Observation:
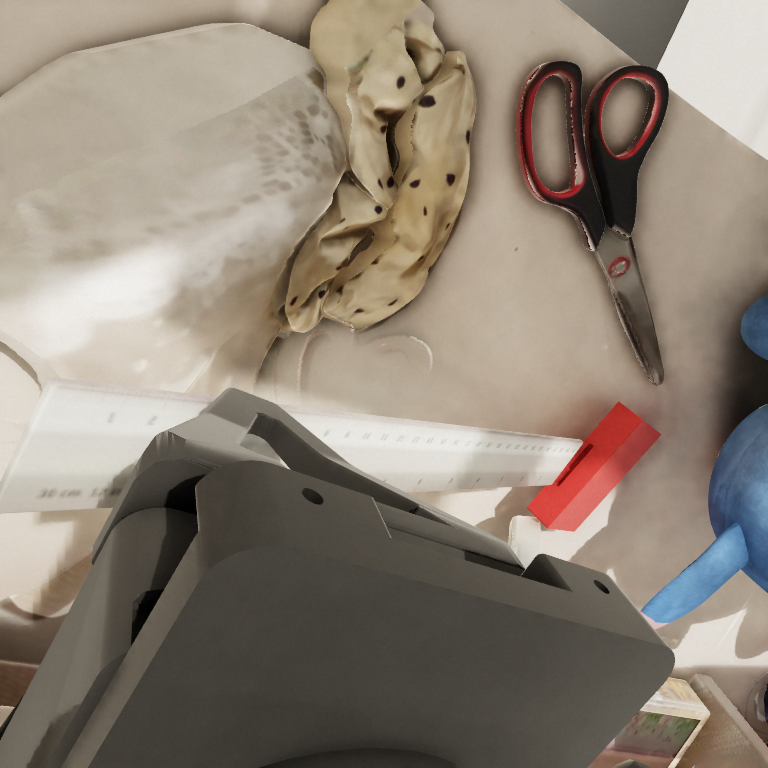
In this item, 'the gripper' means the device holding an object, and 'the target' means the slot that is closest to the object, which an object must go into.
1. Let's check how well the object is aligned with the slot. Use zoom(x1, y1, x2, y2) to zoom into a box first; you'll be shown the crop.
zoom(460, 340, 640, 520)
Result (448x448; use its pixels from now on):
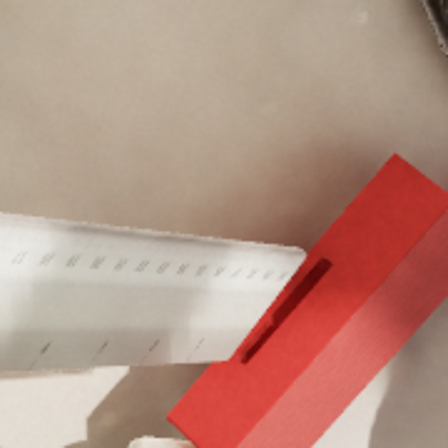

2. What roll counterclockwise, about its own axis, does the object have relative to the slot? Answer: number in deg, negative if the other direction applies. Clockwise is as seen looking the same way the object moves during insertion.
2

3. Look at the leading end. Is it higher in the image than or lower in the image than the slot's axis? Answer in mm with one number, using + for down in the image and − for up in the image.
0

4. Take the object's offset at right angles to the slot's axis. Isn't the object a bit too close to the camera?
Yes

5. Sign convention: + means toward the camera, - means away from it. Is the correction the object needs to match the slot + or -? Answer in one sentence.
The correction is -.
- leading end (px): (264, 305)
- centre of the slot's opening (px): (283, 311)
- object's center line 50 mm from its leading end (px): (182, 302)
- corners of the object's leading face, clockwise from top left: (300, 247), (309, 253), (227, 362), (219, 355)
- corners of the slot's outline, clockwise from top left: (323, 255), (333, 264), (244, 366), (235, 357)
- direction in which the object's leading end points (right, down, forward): [0.58, 0.11, 0.81]
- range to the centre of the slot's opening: 41.7 cm
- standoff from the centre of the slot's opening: 21 mm
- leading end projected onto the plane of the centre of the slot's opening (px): (291, 315)
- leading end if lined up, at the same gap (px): (255, 300)
